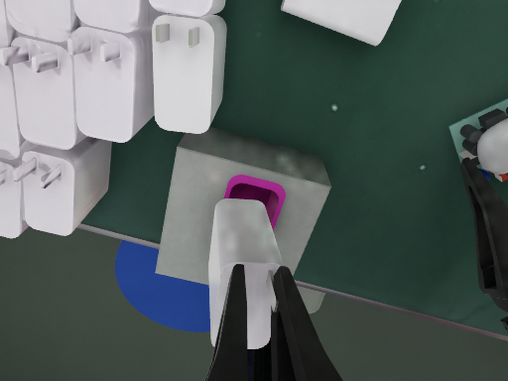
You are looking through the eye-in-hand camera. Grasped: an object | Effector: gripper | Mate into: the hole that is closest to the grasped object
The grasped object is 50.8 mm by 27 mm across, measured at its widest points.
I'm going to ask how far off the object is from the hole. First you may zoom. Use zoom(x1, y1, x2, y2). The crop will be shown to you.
zoom(80, 120, 330, 370)
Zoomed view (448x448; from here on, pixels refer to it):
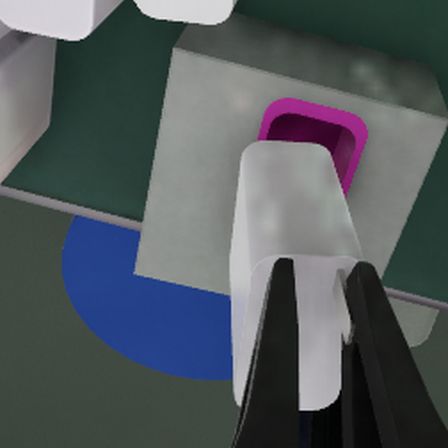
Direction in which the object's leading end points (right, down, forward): [-0.14, -0.47, 0.87]
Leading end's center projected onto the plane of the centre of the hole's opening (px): (282, 186)
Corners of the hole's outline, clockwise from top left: (274, 108), (361, 130), (317, 254), (239, 236)
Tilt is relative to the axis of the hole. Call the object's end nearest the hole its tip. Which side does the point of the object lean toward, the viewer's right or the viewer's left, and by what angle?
The viewer's left, 10°
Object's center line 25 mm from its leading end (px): (287, 266)
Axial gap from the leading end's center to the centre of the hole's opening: 14 mm
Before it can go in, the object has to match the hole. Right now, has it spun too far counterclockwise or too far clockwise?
counterclockwise
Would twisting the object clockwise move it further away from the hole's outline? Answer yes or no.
No
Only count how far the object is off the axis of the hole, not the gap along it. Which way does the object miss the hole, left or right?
left
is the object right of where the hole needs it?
no
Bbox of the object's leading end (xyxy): [227, 138, 335, 276]
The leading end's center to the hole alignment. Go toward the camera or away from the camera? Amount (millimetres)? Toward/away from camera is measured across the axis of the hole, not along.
Toward, 1 mm
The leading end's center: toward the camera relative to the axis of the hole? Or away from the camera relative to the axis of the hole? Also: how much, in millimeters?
Away, 1 mm
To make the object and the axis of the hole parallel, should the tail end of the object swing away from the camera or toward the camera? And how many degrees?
Away, 1 deg
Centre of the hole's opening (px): (297, 186)
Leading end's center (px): (278, 212)
